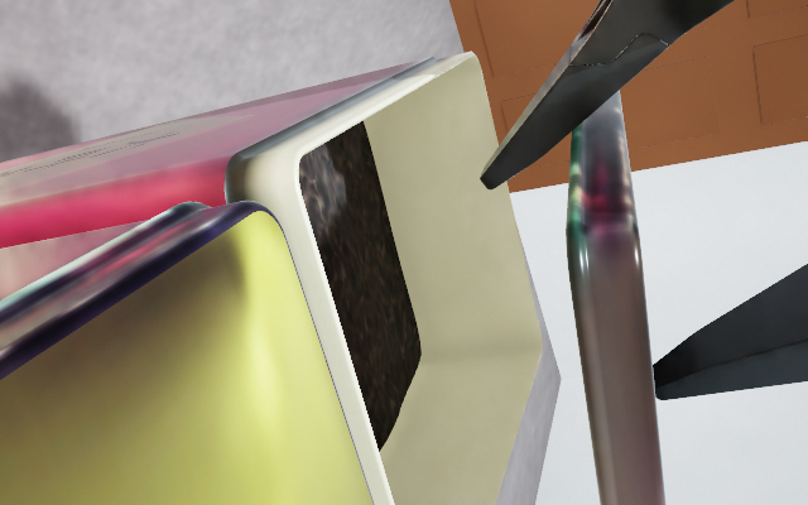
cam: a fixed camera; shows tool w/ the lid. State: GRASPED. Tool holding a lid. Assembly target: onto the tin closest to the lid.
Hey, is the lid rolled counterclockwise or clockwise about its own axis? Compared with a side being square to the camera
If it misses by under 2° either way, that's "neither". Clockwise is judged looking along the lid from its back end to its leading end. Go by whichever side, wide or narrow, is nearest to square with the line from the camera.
counterclockwise
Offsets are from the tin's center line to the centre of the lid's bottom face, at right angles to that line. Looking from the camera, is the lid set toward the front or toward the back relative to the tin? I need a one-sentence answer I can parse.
It is set toward the back.
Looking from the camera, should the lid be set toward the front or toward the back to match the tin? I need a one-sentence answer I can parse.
It should be set toward the front.
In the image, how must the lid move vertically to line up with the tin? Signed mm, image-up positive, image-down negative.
+9.3 mm
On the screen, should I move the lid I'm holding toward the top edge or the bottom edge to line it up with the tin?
top
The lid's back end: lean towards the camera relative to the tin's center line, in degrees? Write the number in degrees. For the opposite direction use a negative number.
-6
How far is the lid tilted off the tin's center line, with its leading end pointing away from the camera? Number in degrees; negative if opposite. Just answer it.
-6
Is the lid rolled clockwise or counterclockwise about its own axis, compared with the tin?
counterclockwise
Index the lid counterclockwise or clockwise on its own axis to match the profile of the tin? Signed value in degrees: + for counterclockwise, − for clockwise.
-5
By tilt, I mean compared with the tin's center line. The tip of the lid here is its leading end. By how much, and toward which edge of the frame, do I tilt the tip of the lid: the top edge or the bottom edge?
2° toward the bottom edge
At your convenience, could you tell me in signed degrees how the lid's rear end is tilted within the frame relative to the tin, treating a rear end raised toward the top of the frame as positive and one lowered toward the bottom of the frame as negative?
-2°
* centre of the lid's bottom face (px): (594, 312)
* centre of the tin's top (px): (463, 287)
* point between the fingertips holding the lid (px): (572, 285)
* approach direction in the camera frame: [-0.92, 0.14, 0.36]
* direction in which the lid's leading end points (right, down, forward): [-0.96, 0.10, 0.26]
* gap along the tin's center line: 22.6 mm
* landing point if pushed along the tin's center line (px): (504, 322)
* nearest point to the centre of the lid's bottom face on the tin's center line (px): (566, 273)
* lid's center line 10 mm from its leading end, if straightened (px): (637, 307)
